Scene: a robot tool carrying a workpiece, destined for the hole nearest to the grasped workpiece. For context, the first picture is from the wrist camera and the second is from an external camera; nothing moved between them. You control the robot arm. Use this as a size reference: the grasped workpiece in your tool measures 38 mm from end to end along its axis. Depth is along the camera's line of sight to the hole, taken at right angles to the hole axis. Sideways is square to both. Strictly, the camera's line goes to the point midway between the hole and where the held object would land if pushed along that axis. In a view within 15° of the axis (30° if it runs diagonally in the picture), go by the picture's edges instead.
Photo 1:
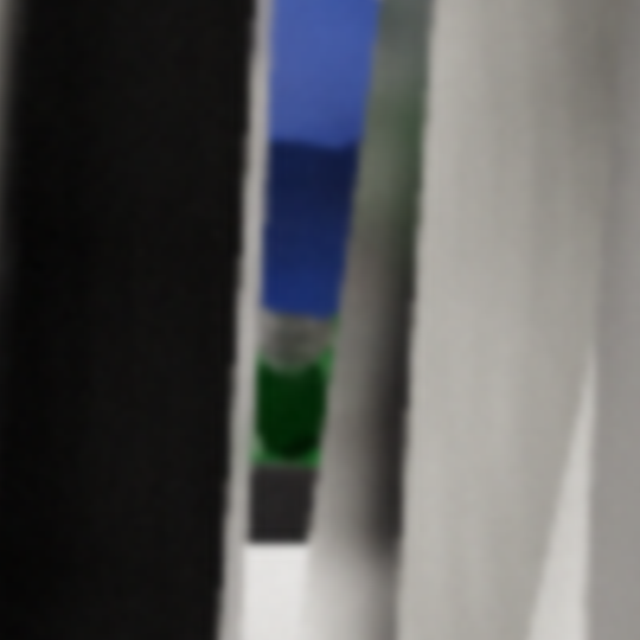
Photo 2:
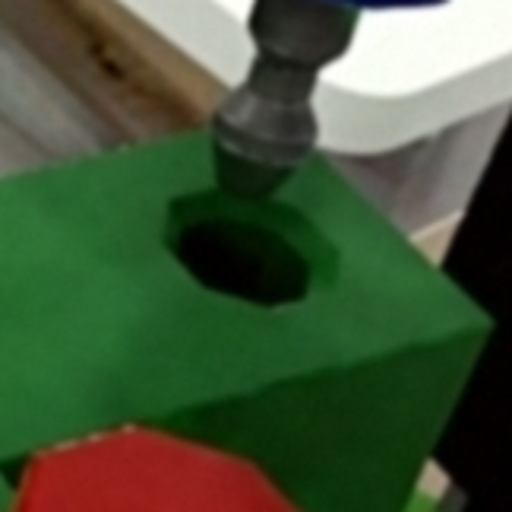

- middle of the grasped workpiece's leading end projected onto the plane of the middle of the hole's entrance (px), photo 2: (230, 221)
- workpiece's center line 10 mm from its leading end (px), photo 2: (289, 58)

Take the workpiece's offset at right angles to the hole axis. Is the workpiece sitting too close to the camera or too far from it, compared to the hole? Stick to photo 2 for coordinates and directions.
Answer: Too far
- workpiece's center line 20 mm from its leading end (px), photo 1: (300, 209)
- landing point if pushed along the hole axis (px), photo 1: (293, 370)
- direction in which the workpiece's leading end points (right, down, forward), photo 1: [-0.04, 0.72, 0.70]
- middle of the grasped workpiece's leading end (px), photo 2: (241, 191)

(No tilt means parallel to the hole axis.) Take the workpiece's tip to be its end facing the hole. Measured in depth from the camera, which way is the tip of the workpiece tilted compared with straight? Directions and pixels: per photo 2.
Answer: Toward the camera

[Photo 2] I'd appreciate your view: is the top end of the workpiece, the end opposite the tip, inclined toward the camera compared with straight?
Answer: No
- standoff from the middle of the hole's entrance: 2.6 mm
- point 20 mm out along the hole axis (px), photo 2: (346, 7)

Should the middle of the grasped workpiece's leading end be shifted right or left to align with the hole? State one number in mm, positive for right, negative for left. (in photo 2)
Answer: +1.9
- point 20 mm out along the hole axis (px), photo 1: (248, 287)
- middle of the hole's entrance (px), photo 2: (250, 246)
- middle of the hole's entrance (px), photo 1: (284, 399)
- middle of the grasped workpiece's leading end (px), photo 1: (289, 356)

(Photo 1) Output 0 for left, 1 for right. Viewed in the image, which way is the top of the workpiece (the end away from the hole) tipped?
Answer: 1

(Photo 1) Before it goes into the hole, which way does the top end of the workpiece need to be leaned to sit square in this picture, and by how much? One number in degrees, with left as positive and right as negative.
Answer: 12.4°
